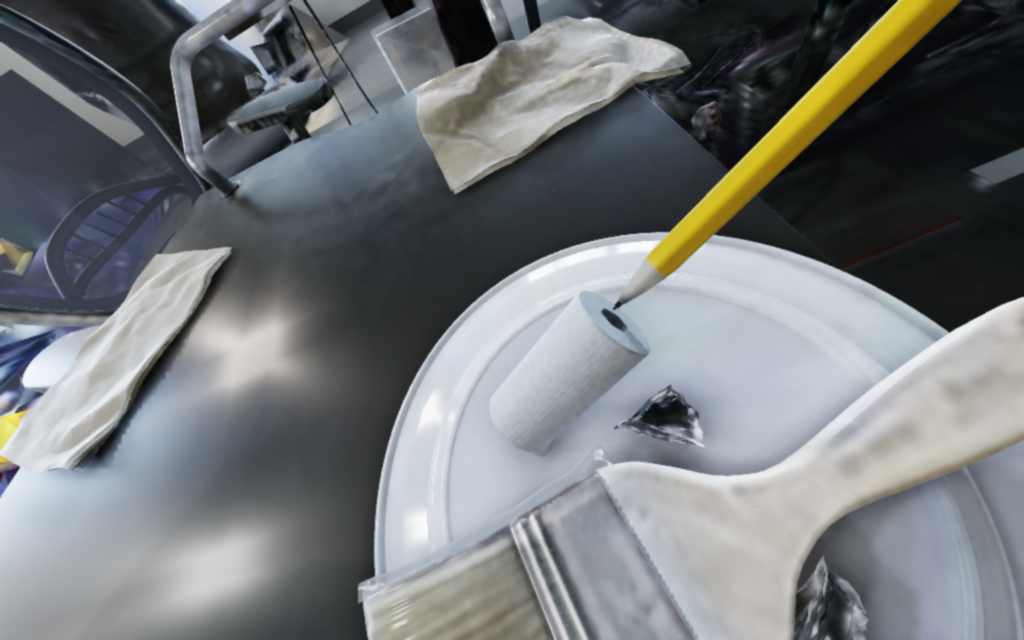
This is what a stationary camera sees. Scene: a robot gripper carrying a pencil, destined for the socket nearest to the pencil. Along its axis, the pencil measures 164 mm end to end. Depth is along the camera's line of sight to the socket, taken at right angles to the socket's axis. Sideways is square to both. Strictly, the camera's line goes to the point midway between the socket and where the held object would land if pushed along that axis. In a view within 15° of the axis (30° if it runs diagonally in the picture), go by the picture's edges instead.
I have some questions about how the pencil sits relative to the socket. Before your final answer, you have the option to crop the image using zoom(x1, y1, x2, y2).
zoom(560, 220, 700, 360)
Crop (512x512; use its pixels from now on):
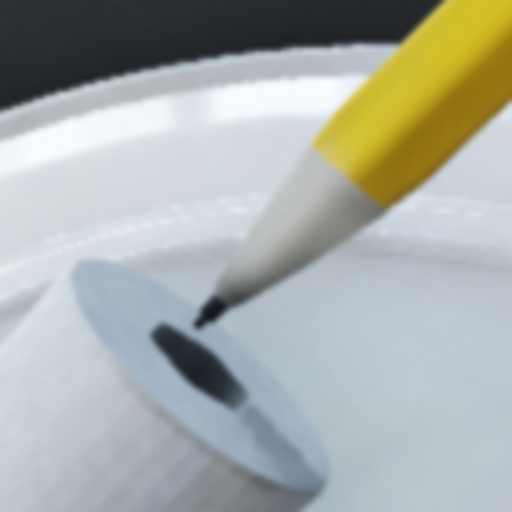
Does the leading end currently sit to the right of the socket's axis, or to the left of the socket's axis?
Left
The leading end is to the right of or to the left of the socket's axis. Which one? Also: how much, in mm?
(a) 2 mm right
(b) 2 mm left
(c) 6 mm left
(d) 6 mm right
b
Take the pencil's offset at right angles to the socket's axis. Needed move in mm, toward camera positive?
3 mm
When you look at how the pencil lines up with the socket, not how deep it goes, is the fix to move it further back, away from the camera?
No
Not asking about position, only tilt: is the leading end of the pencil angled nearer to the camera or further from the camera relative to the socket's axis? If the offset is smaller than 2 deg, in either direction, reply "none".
Nearer
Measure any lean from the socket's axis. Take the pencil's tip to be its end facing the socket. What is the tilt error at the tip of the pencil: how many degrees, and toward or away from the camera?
5° toward the camera
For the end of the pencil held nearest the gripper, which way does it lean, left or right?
right
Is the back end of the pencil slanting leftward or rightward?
It slants rightward.
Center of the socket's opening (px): (200, 366)
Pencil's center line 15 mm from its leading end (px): (369, 157)
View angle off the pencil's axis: 79 deg
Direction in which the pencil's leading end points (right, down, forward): [-0.59, 0.69, 0.41]
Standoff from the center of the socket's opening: 1 mm
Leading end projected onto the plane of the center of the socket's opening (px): (186, 336)
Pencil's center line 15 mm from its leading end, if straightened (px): (359, 152)
